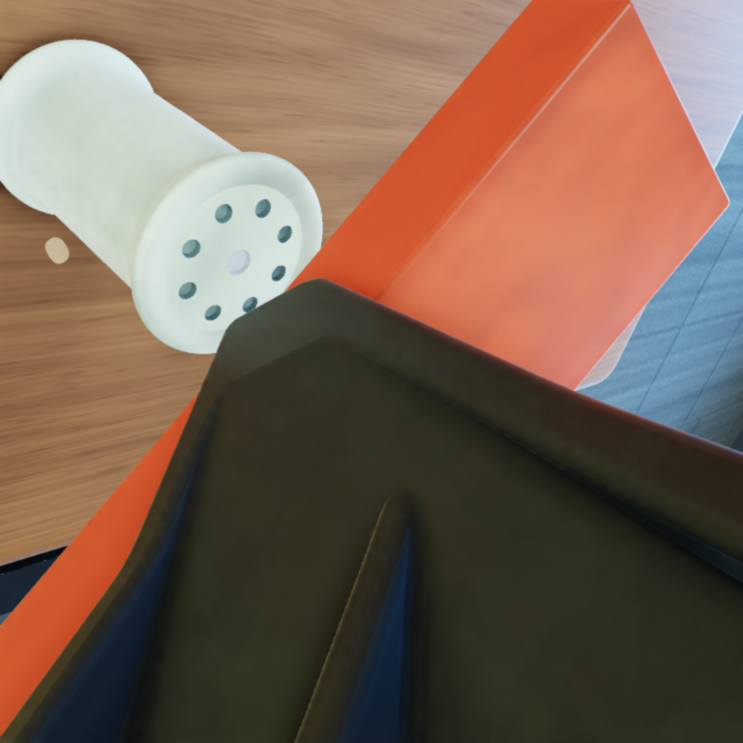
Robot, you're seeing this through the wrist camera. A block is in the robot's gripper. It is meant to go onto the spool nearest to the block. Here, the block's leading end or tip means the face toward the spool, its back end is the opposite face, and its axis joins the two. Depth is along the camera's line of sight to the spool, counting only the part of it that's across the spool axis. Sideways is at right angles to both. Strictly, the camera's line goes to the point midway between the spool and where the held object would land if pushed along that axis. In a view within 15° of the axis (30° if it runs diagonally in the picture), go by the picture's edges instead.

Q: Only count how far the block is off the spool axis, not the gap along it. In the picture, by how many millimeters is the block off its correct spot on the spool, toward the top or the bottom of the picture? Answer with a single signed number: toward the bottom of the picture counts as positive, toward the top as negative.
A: +4.2 mm
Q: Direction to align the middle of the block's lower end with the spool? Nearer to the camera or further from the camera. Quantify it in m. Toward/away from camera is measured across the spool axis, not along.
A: Further, 0.0031 m
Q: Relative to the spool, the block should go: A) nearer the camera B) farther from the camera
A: B
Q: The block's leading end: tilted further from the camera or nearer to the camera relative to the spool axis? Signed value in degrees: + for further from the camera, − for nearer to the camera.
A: 17.8
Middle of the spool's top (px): (238, 262)
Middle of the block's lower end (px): (341, 393)
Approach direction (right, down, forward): [-0.64, -0.52, 0.56]
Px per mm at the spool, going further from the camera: 5.5
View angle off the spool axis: 43.9°
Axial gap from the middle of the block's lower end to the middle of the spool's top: 0.0287 m
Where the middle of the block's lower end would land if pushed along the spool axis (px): (204, 275)
